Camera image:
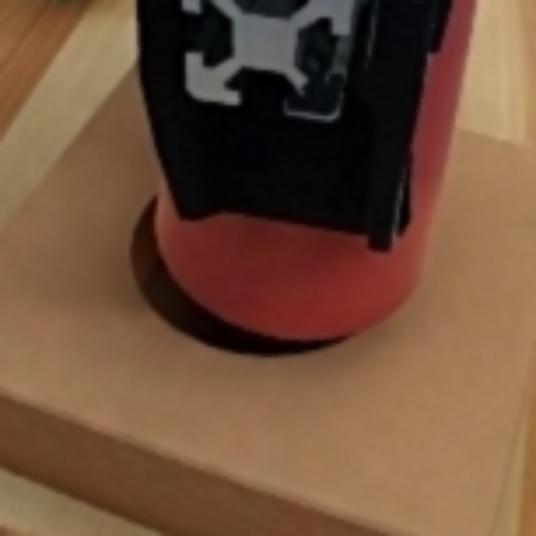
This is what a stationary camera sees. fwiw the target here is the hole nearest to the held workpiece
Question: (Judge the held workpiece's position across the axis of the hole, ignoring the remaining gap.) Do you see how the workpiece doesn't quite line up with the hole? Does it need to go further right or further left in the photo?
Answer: It needs to go further left.
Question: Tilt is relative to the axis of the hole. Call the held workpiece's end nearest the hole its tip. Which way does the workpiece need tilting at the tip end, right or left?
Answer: Right
